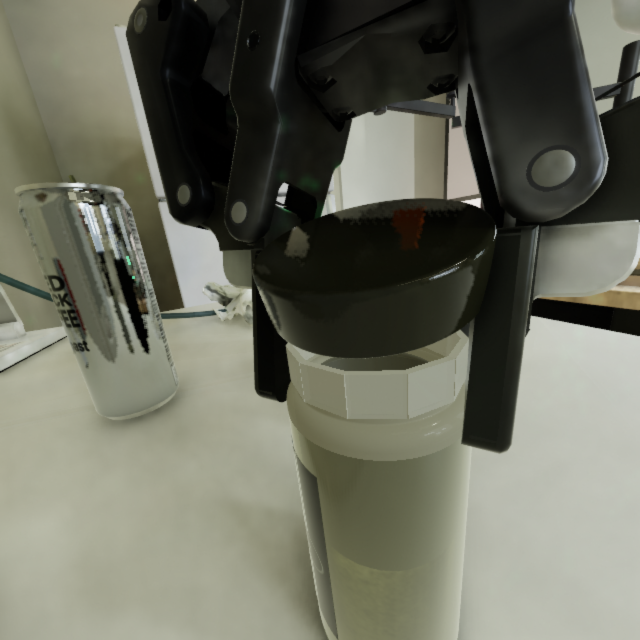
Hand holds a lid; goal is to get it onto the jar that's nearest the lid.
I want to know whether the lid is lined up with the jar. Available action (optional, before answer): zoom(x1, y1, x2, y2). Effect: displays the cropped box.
zoom(180, 100, 560, 480)
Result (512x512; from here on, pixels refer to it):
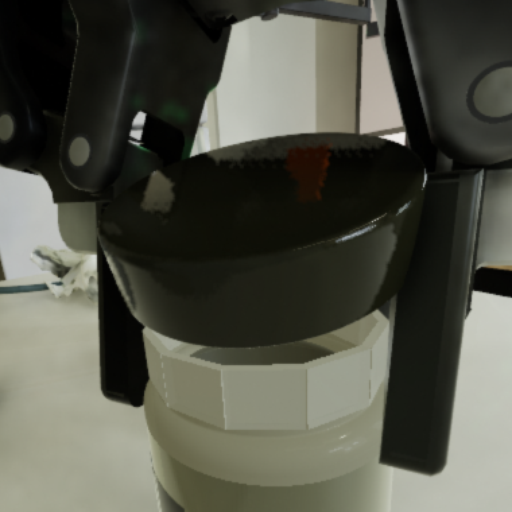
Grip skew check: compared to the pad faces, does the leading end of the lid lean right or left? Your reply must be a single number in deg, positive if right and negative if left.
0
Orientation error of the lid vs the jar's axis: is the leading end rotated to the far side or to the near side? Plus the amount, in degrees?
far side, 19 degrees
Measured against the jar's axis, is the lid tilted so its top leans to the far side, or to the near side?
near side
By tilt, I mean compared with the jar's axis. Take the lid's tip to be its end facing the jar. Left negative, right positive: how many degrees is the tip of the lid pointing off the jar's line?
5°
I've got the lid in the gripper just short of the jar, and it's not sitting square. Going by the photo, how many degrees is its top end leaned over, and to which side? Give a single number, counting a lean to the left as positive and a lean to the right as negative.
5°
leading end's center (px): [255, 251]
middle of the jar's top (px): [257, 315]
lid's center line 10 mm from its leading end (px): [246, 192]
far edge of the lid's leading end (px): [249, 199]
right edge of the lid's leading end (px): [407, 229]
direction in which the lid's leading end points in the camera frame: [0.23, 0.80, 0.56]
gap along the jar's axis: 11 mm
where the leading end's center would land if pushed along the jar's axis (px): [258, 313]
